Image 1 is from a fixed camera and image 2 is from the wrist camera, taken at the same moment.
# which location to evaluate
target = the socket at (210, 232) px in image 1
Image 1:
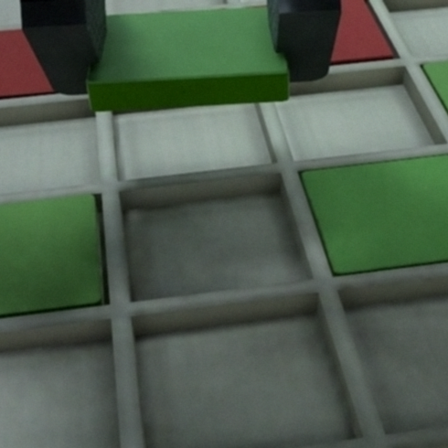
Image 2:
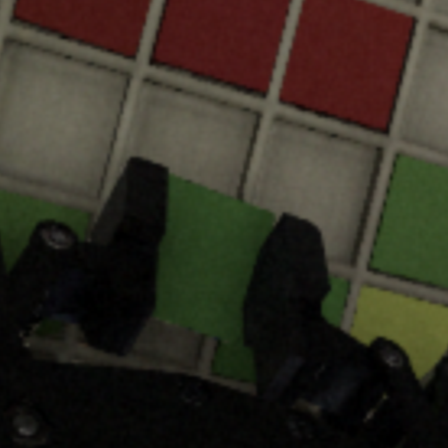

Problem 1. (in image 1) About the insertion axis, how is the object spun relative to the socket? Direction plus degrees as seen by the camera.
CW 5°

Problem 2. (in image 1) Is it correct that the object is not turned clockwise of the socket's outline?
No

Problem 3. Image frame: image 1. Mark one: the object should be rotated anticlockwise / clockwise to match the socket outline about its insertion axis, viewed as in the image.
anticlockwise

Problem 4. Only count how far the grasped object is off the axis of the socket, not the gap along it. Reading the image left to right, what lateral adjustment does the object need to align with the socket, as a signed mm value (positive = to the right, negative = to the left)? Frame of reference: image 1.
+0.9 mm

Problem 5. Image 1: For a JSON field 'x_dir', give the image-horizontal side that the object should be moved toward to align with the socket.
right

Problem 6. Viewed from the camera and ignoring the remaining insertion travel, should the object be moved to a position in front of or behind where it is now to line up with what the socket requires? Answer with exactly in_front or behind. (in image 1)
in_front

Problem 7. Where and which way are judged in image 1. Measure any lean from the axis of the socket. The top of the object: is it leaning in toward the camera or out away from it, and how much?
Out away from the camera, 7 degrees
